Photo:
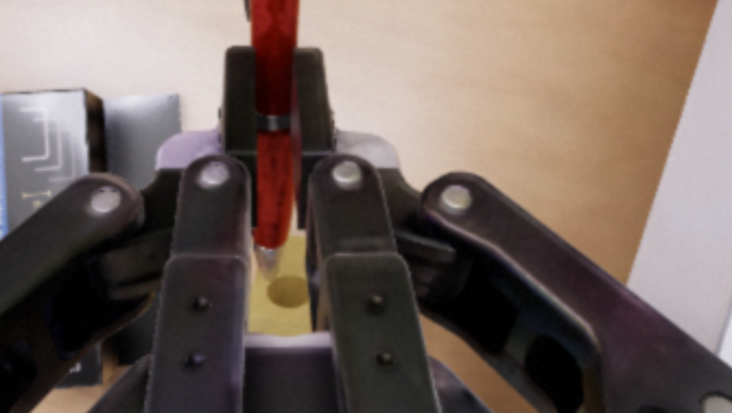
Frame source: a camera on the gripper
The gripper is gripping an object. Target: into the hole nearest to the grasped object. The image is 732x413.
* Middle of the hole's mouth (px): (289, 291)
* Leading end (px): (269, 278)
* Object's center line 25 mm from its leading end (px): (270, 208)
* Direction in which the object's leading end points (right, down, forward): [-0.03, 0.83, 0.56]
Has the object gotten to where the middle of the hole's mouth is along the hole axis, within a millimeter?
No
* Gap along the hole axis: 7.6 mm
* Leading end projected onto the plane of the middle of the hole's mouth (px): (269, 297)
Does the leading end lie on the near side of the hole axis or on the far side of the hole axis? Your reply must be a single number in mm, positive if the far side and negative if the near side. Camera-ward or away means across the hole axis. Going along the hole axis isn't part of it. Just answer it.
-2.8
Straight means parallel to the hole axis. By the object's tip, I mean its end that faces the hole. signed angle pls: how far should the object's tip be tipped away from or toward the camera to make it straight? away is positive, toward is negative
-2°
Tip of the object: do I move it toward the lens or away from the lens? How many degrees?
Toward the lens, 2°
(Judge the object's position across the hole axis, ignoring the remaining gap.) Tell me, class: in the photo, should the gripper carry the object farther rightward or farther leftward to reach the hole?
It should carry it farther rightward.
